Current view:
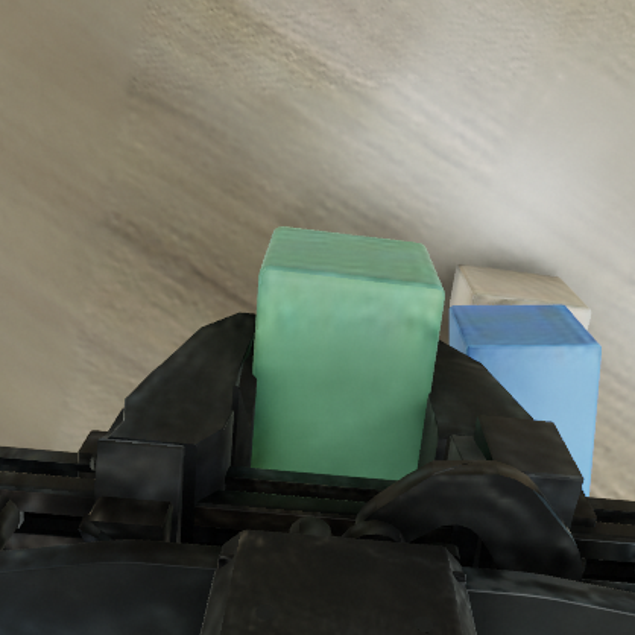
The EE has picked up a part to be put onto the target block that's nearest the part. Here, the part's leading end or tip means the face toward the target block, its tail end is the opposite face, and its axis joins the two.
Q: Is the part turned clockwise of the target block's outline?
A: Yes.

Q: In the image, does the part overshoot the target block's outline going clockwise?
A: Yes.

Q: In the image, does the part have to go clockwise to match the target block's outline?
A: No.

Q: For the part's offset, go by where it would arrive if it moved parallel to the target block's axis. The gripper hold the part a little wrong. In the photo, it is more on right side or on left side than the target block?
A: Left side

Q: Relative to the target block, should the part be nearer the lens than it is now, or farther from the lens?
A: Farther

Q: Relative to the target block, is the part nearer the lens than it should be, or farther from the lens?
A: Nearer
